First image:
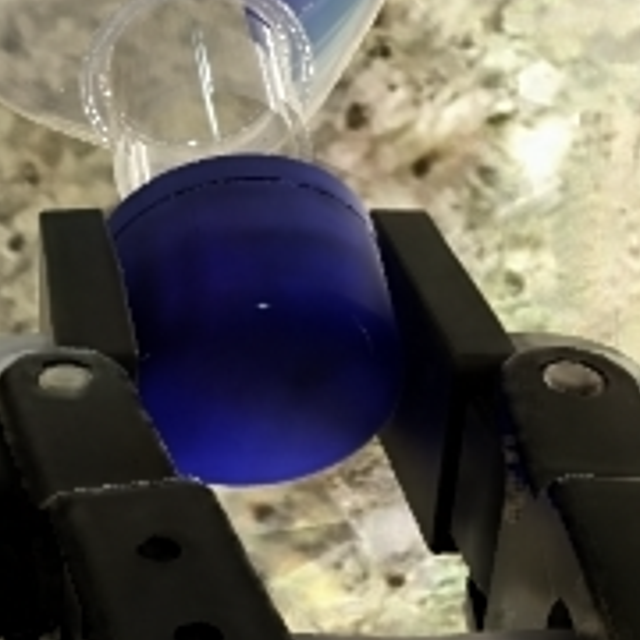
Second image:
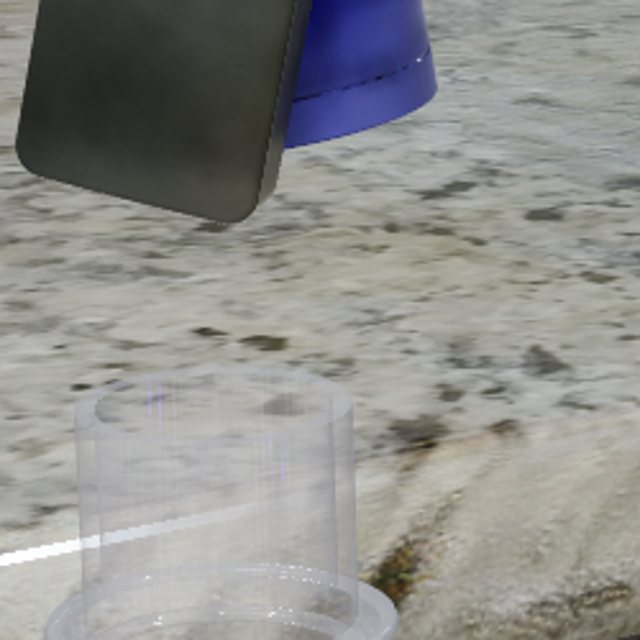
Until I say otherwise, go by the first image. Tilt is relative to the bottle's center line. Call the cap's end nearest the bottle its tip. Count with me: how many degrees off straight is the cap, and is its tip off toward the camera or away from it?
8 degrees, toward the camera.
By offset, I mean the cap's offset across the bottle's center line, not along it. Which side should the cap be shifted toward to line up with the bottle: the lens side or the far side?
the far side
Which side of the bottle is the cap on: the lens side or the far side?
the lens side
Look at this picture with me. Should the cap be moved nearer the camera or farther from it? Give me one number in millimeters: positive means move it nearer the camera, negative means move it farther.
-6 mm
